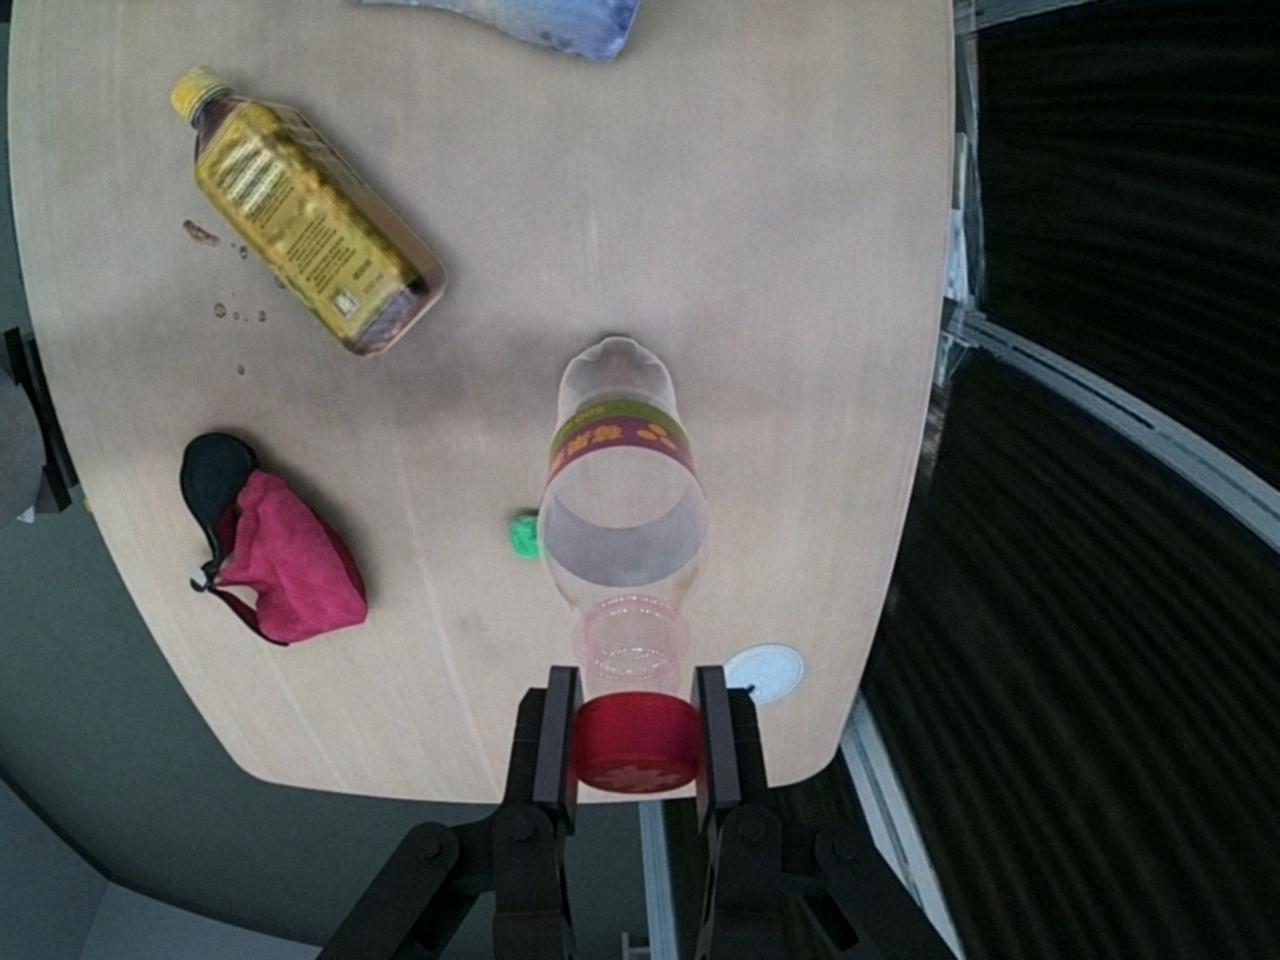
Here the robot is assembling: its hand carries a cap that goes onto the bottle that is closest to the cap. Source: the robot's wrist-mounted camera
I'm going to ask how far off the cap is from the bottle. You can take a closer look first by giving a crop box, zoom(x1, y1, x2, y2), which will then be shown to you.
zoom(520, 590, 750, 820)
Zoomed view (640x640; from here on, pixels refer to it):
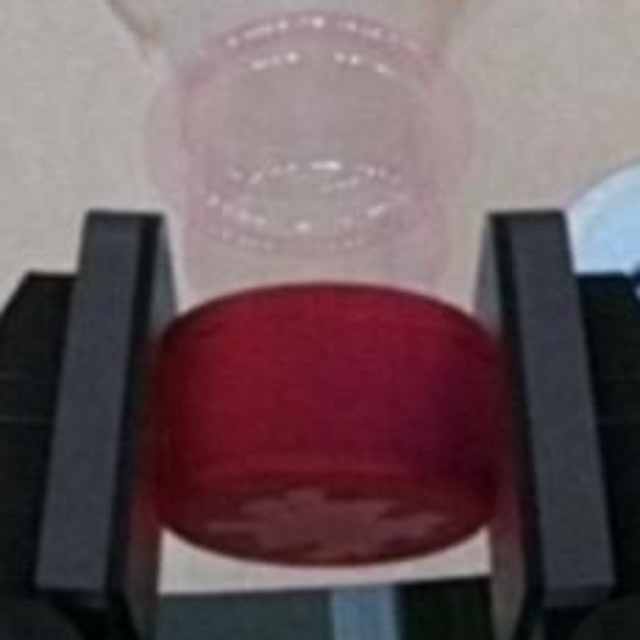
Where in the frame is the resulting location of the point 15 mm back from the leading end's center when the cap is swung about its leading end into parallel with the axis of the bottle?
(336, 492)
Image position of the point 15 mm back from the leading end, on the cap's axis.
(325, 512)
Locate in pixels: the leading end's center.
(325, 353)
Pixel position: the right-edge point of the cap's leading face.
(493, 349)
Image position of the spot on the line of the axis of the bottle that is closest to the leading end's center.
(324, 351)
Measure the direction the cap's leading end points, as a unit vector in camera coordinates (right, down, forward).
[0.00, -0.68, 0.73]
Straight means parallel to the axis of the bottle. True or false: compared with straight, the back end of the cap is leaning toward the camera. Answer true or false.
false
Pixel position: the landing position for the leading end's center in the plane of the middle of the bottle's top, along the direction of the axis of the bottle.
(318, 259)
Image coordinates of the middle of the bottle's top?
(317, 257)
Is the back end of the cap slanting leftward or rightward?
It slants leftward.
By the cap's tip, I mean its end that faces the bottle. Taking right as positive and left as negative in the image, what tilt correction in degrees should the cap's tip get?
-4°
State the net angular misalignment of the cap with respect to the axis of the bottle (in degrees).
15°
